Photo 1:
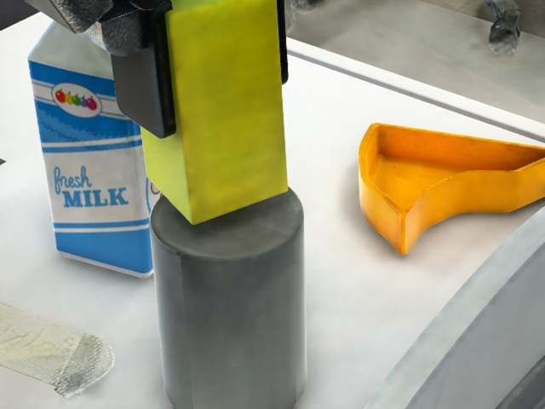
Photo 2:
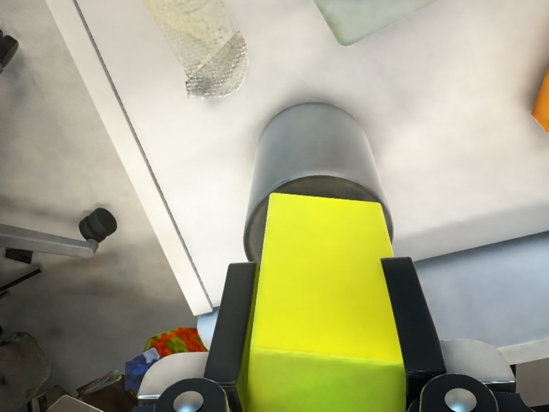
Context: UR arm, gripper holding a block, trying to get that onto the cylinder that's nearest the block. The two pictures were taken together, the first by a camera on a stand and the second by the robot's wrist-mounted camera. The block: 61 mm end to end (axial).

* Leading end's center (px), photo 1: (216, 184)
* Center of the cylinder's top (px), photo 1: (225, 213)
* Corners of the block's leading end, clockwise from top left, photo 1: (145, 177), (238, 146), (289, 192), (192, 227)
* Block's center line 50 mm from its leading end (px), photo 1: (200, 20)
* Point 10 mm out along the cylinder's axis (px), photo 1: (223, 183)
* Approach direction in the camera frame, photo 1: [0.03, 0.83, 0.56]
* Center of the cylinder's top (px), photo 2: (318, 240)
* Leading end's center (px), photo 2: (319, 243)
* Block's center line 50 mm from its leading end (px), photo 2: (324, 373)
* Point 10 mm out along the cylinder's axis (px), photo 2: (319, 259)
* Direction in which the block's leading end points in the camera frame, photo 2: [0.05, -0.46, 0.89]
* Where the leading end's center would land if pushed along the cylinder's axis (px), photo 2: (318, 229)
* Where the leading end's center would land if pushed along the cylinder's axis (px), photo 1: (218, 207)
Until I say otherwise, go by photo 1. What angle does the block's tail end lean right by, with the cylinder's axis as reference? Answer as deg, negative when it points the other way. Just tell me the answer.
-2
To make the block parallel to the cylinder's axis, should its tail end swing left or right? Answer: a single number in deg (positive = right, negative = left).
2
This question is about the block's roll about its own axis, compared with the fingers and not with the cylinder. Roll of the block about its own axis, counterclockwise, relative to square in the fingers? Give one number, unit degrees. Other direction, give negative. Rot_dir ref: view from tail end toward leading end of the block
-10
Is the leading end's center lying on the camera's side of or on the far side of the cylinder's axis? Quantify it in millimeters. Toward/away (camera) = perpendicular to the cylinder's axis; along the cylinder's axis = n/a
Far side, 3 mm
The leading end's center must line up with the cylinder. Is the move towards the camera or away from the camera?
Towards
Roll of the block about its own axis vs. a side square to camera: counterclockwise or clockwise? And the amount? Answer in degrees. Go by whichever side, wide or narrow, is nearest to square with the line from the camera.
Counterclockwise, 25°
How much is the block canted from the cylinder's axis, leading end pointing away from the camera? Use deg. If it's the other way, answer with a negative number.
-1
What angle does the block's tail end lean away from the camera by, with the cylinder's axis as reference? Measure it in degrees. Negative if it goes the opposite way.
1
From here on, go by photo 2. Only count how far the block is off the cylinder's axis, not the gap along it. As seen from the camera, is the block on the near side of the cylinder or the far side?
near
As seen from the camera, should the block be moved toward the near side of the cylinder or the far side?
far
